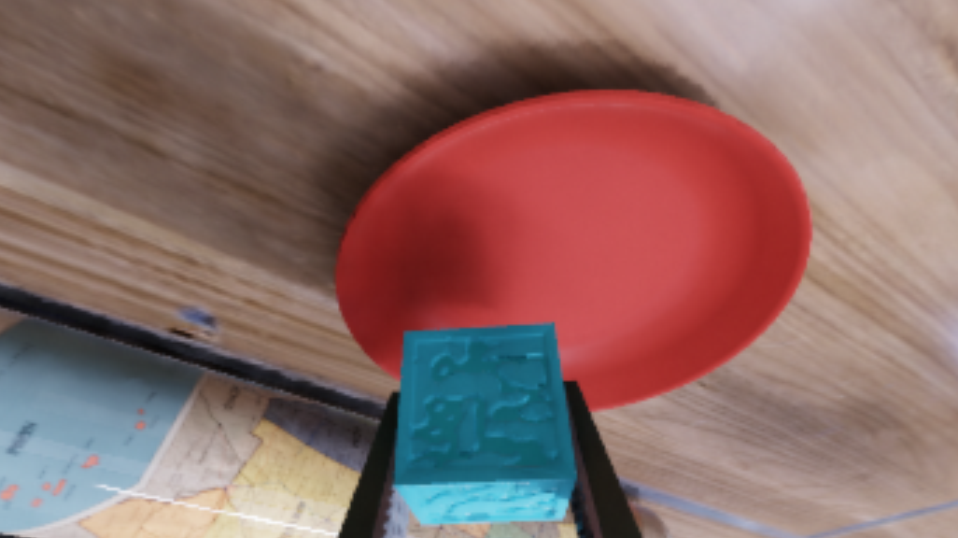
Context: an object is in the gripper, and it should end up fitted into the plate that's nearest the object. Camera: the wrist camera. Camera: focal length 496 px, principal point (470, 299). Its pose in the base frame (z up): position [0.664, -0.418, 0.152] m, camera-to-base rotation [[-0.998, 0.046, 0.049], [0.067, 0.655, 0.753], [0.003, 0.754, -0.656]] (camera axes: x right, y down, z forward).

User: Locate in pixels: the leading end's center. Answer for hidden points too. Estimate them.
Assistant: (483, 363)
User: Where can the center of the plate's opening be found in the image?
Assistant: (562, 309)
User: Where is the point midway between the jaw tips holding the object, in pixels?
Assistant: (485, 412)
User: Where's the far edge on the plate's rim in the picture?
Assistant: (561, 413)
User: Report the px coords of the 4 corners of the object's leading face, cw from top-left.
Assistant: (404, 331), (554, 322), (547, 388), (426, 395)
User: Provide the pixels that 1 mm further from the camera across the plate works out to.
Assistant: 1.7
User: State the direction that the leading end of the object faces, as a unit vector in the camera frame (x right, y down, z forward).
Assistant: [-0.02, -0.81, 0.58]
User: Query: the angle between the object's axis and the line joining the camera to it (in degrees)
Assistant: 61.6
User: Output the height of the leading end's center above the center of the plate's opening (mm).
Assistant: 18.9
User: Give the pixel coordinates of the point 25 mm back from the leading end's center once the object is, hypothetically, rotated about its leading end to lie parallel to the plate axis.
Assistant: (484, 425)
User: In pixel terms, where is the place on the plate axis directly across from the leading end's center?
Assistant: (568, 350)
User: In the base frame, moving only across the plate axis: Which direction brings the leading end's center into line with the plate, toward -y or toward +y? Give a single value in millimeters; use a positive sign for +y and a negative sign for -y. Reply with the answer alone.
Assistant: -6.2
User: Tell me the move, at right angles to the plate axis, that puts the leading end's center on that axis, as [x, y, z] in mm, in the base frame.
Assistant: [-31.1, -6.2, 0.0]
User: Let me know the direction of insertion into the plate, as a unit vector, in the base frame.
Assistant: [0.00, 0.00, -1.00]
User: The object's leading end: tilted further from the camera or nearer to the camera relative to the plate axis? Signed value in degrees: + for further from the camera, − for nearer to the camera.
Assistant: -5.4
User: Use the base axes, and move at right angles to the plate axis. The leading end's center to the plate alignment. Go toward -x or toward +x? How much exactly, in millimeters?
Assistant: 31.1 mm -x
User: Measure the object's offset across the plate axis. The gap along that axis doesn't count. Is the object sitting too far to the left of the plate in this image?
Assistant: Yes
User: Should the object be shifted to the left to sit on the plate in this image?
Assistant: No
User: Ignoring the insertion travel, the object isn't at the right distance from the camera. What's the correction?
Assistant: Bring it closer to the camera.
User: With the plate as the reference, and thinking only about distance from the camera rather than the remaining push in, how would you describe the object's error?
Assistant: Further from the camera than the target
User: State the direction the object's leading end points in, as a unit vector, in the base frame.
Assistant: [0.01, -0.09, -1.00]
